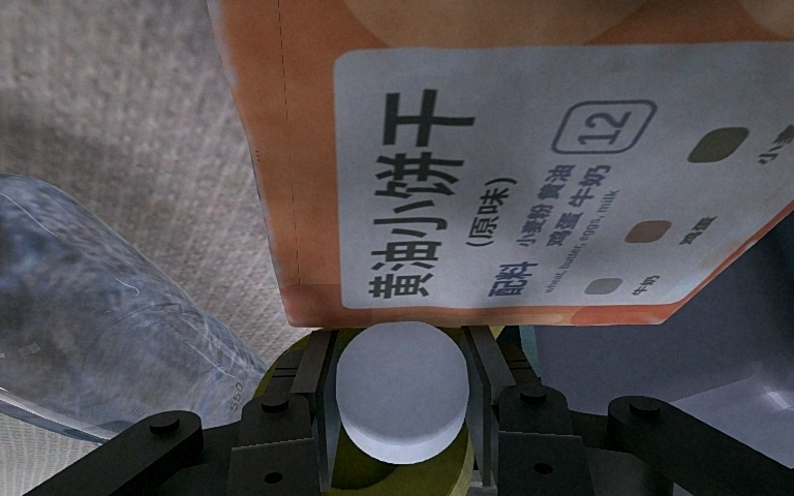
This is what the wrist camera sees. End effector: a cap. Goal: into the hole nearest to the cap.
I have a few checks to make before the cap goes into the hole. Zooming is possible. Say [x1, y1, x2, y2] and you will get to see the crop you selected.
[180, 116, 560, 496]
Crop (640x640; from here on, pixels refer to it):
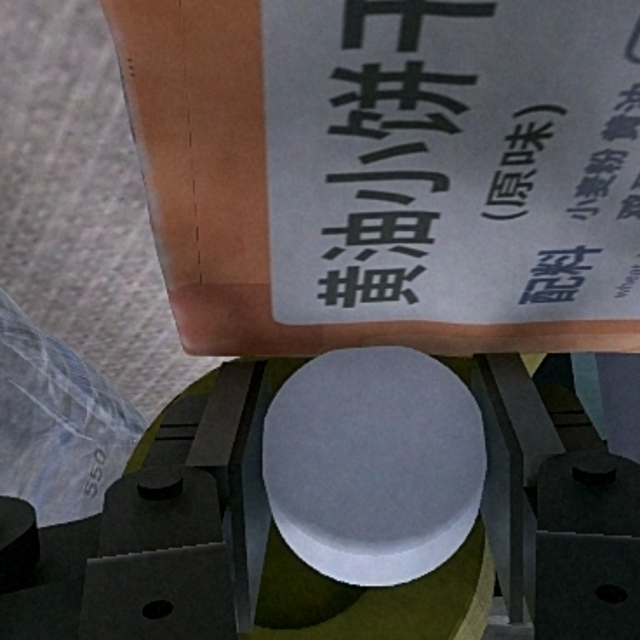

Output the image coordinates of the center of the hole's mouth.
(291, 521)

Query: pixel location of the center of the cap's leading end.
(374, 482)

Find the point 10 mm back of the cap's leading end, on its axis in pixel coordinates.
(374, 453)

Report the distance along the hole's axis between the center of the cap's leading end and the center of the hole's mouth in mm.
13.6 mm

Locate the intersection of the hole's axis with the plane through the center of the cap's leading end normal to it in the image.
(272, 501)

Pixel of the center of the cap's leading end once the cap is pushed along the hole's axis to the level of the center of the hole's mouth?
(387, 504)

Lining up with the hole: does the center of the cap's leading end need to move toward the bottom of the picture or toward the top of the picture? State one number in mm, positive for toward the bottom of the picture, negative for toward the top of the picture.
2.2

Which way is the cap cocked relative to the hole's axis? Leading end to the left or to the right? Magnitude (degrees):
8° left

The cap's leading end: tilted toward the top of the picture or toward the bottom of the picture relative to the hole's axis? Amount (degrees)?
8° down

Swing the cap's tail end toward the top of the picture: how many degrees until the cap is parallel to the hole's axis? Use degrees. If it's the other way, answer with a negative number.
-8
